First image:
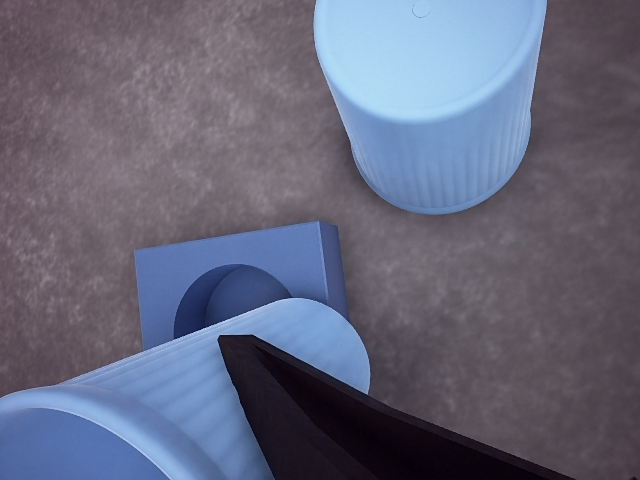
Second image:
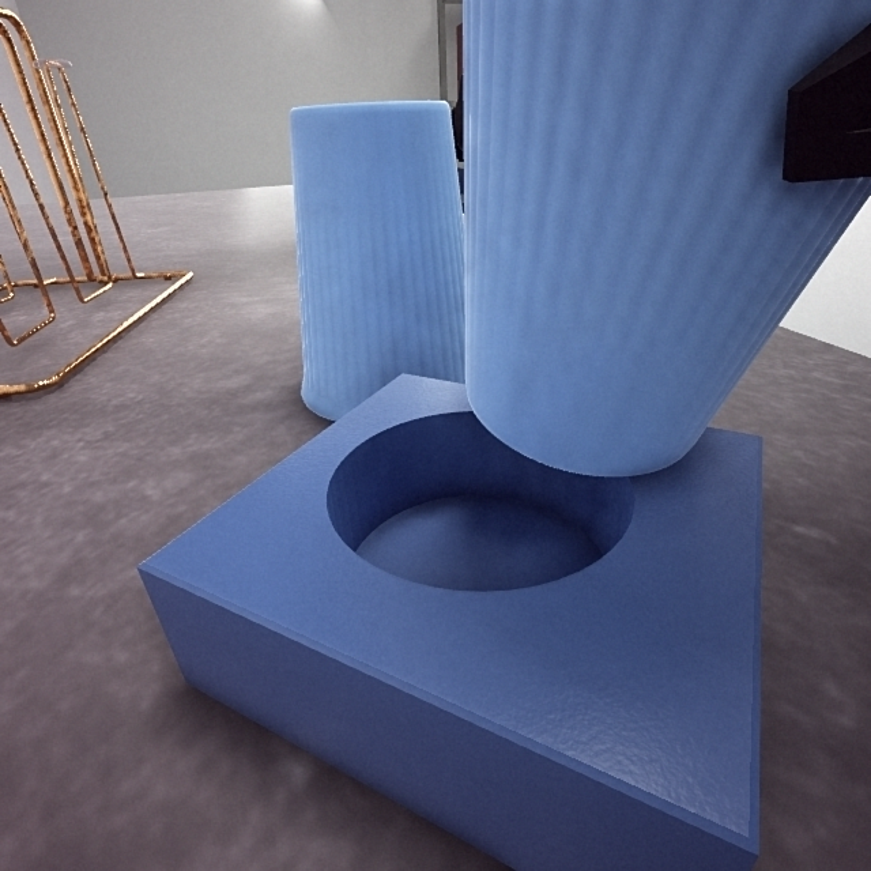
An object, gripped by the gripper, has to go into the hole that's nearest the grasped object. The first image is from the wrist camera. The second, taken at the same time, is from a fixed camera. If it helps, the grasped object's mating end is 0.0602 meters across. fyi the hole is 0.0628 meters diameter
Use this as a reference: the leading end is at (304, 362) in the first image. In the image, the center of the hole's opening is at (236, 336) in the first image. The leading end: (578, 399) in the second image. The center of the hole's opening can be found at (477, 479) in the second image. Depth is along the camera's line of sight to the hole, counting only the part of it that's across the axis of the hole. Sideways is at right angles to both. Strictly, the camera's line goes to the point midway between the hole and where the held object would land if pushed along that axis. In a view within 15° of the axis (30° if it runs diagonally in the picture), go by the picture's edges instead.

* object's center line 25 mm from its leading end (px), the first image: (276, 392)
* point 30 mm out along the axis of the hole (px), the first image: (198, 349)
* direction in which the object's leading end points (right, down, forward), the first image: [0.36, -0.16, 0.92]
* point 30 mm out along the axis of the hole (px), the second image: (476, 344)
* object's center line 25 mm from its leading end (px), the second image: (606, 304)
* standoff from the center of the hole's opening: 6.4 mm
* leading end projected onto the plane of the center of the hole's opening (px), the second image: (575, 422)
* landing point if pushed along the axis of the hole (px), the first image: (309, 359)
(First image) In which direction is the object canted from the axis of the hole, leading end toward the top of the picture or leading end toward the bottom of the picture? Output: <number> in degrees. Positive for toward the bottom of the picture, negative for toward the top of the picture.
-7.7
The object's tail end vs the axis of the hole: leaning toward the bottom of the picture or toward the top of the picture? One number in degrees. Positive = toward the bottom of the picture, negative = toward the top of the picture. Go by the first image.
7.7
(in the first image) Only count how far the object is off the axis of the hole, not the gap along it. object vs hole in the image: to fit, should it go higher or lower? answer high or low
high
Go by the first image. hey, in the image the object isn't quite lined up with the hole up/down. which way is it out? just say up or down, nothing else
down
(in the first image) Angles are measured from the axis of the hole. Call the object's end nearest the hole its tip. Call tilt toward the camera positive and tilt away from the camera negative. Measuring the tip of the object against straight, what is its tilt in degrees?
+10.1°
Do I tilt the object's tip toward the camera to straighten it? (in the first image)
No.
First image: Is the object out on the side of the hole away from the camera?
No
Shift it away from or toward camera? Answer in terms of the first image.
Away
